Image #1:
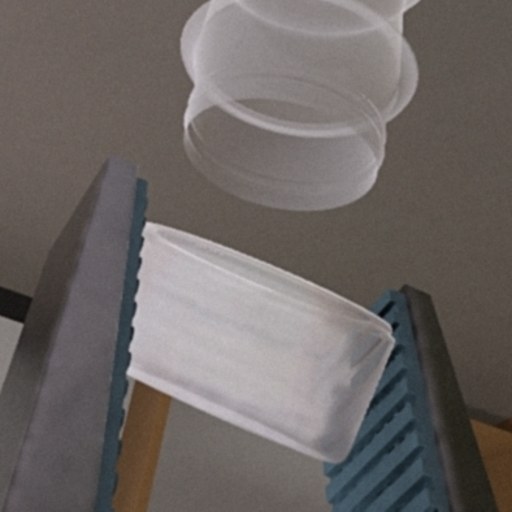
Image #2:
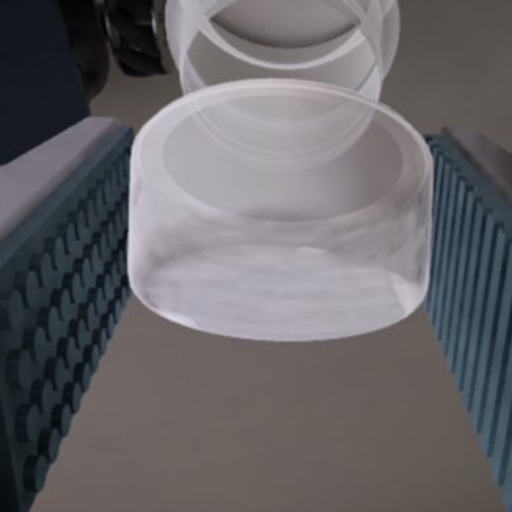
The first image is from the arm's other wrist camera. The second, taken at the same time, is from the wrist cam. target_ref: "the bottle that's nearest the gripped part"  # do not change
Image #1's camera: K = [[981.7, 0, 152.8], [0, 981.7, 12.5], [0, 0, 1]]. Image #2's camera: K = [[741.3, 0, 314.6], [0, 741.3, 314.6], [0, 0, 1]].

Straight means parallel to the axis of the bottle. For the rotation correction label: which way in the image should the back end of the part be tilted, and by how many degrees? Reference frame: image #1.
Right, 10°
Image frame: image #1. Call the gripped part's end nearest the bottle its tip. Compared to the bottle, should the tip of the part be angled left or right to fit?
Left.
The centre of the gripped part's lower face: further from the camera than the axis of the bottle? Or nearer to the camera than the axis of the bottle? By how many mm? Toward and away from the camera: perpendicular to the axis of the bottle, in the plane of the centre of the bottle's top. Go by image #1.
0.1 mm further
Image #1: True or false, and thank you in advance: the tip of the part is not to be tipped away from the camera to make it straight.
False
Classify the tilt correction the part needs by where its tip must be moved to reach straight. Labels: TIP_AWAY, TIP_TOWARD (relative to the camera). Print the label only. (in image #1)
TIP_AWAY
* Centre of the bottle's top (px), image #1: (281, 143)
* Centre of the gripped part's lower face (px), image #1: (260, 275)
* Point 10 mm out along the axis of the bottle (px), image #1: (272, 194)
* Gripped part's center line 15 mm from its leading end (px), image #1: (224, 372)
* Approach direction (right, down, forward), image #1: [0.23, -0.74, 0.63]
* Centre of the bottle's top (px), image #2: (281, 81)
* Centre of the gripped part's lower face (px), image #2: (283, 168)
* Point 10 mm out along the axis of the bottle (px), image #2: (281, 114)
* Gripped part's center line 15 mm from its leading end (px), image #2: (280, 264)
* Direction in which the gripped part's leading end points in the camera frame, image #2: [0.02, -0.94, 0.33]
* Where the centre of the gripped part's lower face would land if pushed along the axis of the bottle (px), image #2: (284, 80)
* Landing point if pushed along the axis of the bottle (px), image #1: (284, 143)
